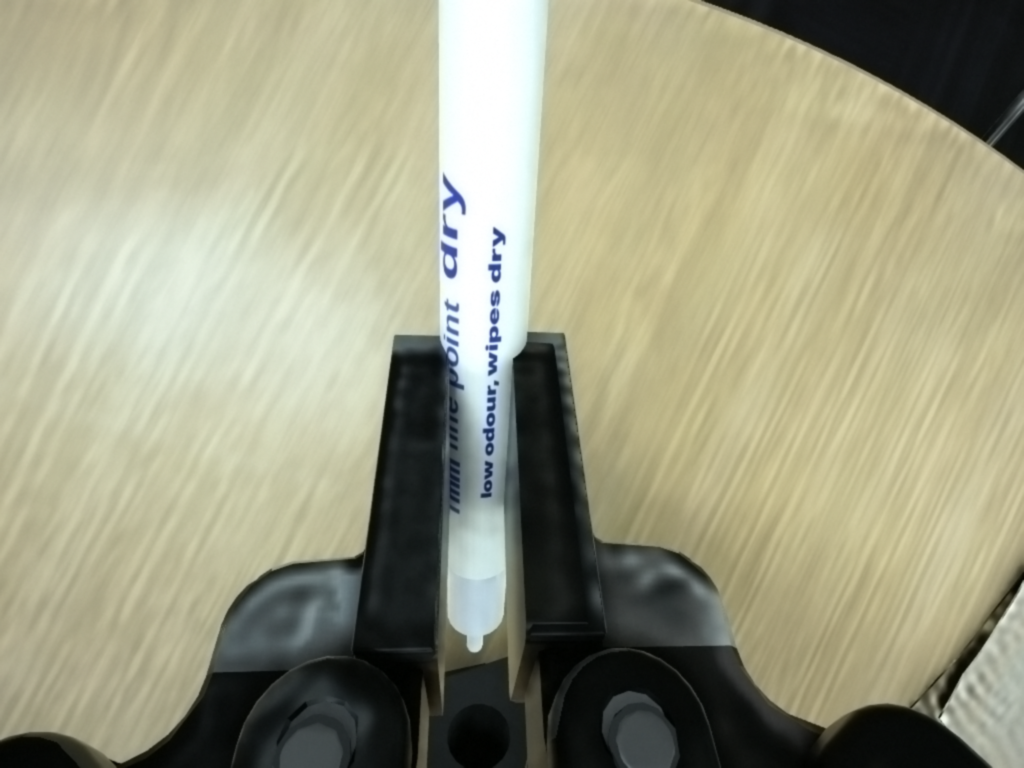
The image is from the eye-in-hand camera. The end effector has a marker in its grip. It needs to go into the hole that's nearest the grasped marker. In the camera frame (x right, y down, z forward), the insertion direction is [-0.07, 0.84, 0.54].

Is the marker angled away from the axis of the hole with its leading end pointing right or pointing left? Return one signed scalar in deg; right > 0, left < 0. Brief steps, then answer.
Leading end at (474, 648)
50 mm back along its center line: (481, 423)
If it were straight, that would be at (485, 428)
The difference has a component of 4.5 px left
At about 7.38 px/mm, that's 4.5 / 7.38 = 0.6 mm
Its back end leans asin(0.6 / 50) = 1° that way, so its leading end points right
So: 1
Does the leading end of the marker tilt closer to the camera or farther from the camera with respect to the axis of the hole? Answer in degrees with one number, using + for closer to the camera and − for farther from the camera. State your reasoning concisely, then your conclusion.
Leading end at (474, 648)
50 mm back along its center line: (481, 423)
If it were straight, that would be at (485, 428)
The difference has a component of 4.7 px farther from the camera
At about 4.43 px/mm, that's 4.7 / 4.43 = 1.1 mm
Its back end leans asin(1.1 / 50) = 1° that way, so its leading end points closer to the camera
So: 1
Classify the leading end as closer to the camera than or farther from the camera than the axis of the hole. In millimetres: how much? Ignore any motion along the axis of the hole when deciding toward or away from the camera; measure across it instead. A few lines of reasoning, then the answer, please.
Leading end at (474, 648), hole at (478, 735)
Gap along the axis ≈ 25.5 mm
Pushed straight in, it lands at (470, 722)
Its miss has a component of 12.9 px farther from the camera
Scale that way ≈ 5.14 px/mm
Offset = 12.9 / 5.14 = 2.5 mm
So: Farther, 2.5 mm
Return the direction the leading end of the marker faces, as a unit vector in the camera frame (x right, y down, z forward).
[-0.05, 0.85, 0.52]
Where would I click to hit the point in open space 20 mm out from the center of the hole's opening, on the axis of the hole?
(482, 679)
